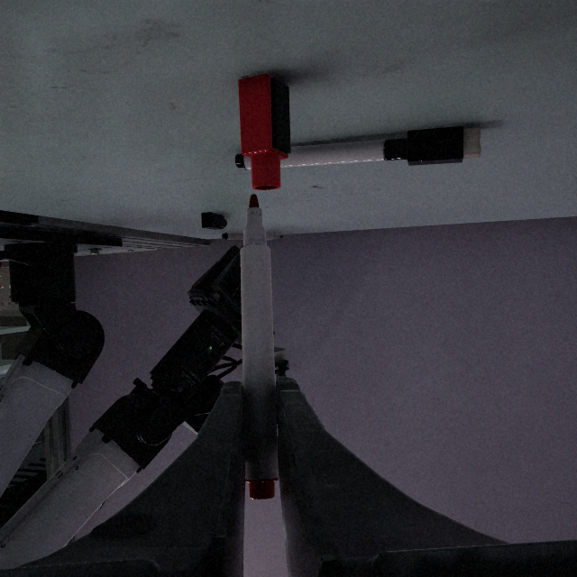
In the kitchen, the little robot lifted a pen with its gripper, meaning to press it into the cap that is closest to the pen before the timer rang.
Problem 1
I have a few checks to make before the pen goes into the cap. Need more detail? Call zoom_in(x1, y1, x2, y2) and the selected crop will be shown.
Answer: zoom_in(230, 170, 340, 280)
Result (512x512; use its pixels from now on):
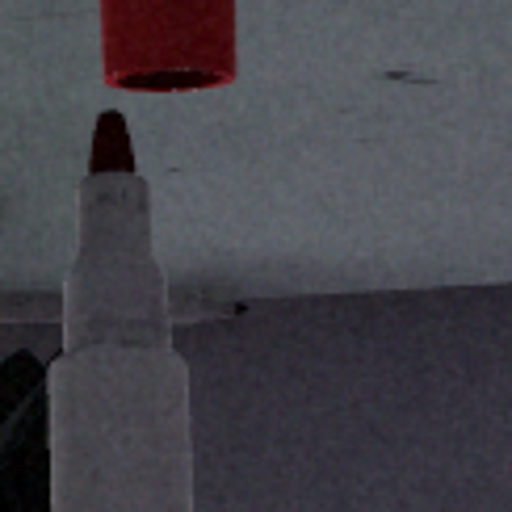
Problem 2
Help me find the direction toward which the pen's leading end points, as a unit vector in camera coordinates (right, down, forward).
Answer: [-0.05, -0.96, 0.27]
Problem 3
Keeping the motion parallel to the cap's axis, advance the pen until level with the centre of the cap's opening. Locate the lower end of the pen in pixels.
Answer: (109, 77)
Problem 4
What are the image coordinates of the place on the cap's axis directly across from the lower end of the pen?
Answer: (171, 116)
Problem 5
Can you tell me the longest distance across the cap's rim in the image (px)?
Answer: 108 px
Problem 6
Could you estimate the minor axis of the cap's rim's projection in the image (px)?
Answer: 19 px
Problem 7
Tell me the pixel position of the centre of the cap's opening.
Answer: (170, 80)
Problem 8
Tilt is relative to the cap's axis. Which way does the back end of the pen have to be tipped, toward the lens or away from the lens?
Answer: Away from the lens
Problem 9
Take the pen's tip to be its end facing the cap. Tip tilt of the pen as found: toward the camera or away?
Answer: As found, the tip is tilted 17° away from the camera.
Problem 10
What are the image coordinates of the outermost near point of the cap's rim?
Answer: (170, 70)
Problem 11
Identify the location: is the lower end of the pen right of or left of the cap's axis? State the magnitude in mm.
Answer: Left, 4.1 mm
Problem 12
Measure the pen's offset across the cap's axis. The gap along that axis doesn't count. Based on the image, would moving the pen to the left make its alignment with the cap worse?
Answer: Yes
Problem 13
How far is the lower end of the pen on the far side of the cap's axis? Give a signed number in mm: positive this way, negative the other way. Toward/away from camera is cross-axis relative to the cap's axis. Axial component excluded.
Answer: -1.9
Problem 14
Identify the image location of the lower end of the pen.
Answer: (110, 113)
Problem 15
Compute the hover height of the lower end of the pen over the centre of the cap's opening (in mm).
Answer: 2.4 mm
